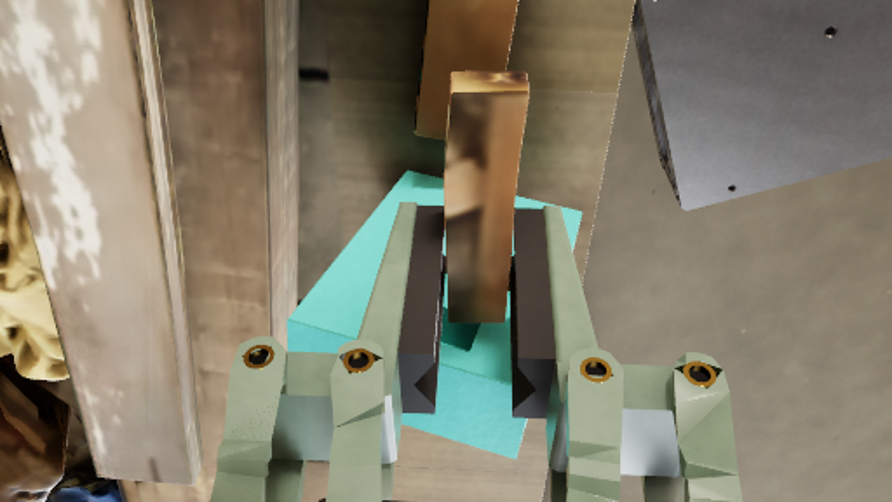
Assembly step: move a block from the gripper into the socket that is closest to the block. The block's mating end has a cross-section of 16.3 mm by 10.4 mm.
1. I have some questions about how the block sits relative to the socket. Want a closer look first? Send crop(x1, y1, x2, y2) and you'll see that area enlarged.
crop(300, 90, 600, 390)
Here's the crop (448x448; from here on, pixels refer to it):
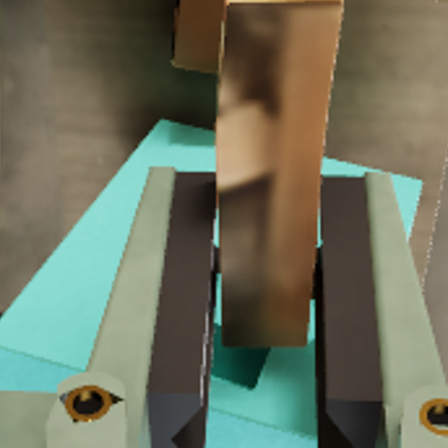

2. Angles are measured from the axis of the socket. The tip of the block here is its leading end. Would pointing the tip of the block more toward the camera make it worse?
No

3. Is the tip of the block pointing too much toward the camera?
No

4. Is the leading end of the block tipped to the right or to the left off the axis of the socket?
Right

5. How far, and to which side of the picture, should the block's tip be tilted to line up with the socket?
5° to the left

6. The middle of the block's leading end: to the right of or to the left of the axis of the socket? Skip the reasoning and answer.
Right

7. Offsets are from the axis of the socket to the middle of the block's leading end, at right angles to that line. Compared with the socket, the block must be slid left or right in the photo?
Left

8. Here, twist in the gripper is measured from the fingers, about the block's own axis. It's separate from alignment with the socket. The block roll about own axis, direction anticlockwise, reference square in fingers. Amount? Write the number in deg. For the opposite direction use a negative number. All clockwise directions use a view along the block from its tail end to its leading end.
1

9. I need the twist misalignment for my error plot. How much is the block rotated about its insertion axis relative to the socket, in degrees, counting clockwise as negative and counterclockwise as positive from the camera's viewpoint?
15°
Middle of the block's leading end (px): [264, 329]
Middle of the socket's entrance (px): [210, 348]
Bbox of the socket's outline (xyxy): [141, 310, 275, 391]
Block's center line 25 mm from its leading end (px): [268, 230]
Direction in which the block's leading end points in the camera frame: [0.00, 0.75, 0.67]
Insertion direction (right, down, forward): [-0.10, 0.82, 0.56]
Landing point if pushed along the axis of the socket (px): [260, 352]
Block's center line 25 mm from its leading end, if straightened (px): [281, 220]
